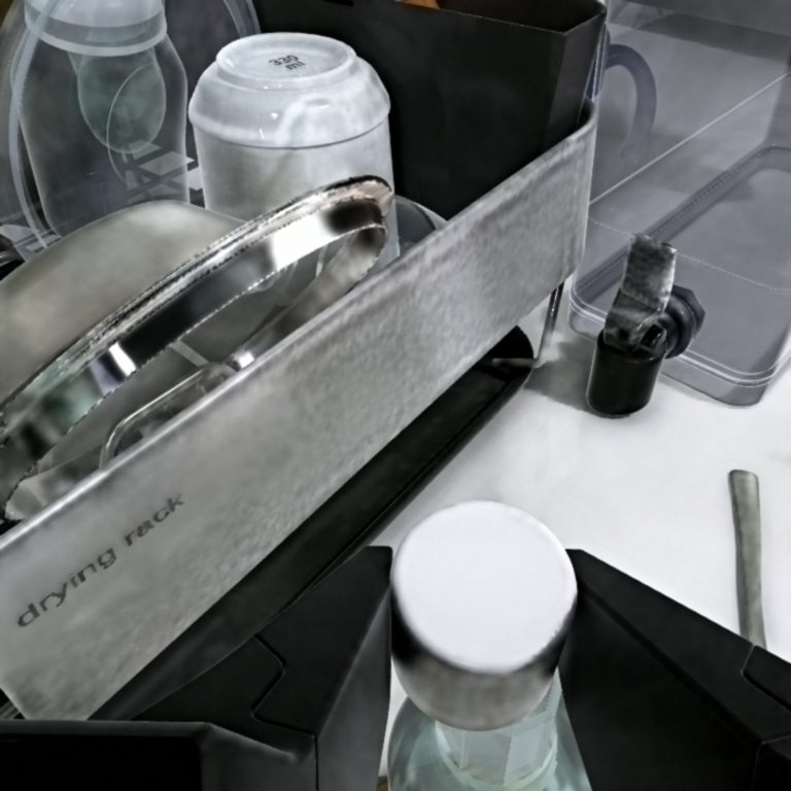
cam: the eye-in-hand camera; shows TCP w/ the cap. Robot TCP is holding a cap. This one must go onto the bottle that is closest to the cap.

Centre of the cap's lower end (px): (472, 646)
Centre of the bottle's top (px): (504, 675)
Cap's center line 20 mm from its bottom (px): (482, 581)
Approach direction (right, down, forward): [0.02, 0.74, 0.67]
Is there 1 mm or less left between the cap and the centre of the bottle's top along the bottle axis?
No
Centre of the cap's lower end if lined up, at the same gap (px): (508, 647)
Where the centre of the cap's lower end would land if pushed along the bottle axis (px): (470, 675)
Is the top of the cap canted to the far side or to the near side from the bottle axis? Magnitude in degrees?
Near side, 7°
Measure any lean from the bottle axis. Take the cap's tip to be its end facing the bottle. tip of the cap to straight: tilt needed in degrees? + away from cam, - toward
-7°
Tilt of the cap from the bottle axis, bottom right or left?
Left
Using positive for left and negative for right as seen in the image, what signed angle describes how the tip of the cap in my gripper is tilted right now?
2°
